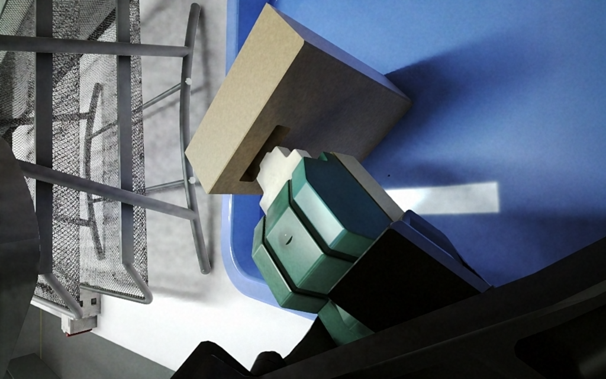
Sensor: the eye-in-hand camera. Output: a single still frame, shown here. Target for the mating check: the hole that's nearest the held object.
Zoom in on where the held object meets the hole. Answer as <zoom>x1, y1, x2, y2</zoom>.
<zoom>200, 90, 440, 330</zoom>
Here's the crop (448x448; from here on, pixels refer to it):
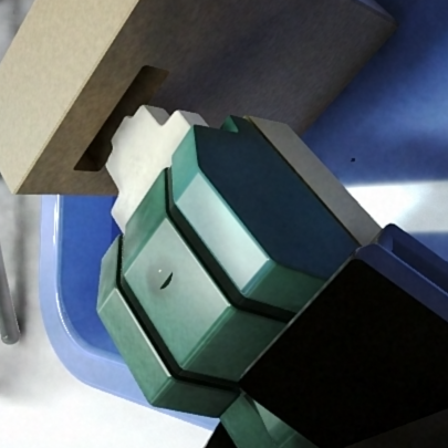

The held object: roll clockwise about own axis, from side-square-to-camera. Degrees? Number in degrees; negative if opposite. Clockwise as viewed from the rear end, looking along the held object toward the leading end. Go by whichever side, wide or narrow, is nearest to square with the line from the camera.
-34

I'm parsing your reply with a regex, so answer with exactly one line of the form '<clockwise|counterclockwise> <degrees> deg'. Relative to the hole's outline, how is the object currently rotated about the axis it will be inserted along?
counterclockwise 2 deg

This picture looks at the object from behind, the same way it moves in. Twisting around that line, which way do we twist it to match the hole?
Clockwise.

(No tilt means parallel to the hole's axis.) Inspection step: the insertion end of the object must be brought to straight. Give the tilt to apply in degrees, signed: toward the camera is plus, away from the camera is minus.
5°

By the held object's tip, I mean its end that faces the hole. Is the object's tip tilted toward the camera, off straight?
No.

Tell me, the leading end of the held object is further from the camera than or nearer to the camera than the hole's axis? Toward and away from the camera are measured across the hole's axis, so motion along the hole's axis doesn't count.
further

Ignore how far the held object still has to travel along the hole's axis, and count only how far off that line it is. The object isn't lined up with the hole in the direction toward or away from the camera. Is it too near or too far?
Too far

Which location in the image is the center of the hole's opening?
(119, 122)

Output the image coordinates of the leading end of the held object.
(128, 129)

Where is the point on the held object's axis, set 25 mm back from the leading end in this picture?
(176, 197)

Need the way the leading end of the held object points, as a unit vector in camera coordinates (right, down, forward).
[-0.50, -0.68, 0.54]

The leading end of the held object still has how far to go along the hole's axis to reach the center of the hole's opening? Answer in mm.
1.3 mm

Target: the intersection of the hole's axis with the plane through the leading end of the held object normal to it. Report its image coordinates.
(122, 125)

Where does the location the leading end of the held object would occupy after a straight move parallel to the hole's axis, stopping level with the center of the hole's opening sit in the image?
(126, 125)
